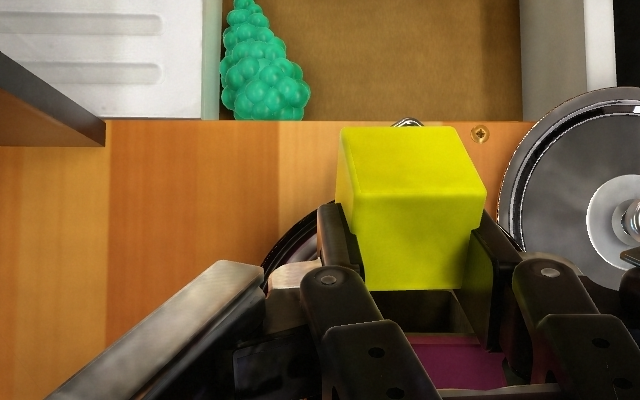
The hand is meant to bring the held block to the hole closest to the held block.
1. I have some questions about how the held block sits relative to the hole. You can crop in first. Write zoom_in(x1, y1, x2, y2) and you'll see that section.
zoom_in(230, 80, 550, 400)
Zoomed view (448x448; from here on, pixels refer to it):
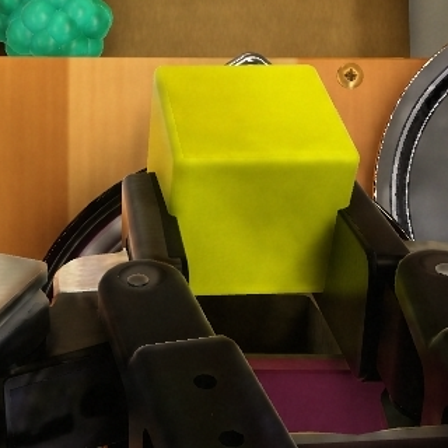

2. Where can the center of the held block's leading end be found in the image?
[231, 242]

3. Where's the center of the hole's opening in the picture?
[244, 321]

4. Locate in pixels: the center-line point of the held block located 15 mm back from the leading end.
[241, 175]

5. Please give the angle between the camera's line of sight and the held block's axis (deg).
51

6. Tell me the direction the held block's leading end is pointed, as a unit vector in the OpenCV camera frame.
[-0.05, 0.81, 0.58]

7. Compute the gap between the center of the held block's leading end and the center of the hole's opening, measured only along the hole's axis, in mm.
17.4

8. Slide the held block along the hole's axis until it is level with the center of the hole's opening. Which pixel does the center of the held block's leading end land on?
[227, 332]

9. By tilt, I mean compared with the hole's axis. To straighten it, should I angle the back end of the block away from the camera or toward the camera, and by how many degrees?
Away from the camera, 24 degrees

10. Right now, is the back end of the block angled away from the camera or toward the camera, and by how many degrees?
Toward the camera, 24 degrees

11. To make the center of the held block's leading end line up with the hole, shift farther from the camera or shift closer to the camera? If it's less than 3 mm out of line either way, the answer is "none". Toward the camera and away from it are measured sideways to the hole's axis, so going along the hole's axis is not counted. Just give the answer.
farther

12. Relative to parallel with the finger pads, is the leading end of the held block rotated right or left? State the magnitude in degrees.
2° left

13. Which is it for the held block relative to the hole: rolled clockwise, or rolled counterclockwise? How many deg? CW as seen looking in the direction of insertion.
4° counterclockwise

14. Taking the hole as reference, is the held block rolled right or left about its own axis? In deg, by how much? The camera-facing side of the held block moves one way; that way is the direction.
4° right

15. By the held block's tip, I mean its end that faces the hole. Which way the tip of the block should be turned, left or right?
It should be turned to the right.

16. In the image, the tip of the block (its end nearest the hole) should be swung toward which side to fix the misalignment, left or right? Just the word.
right
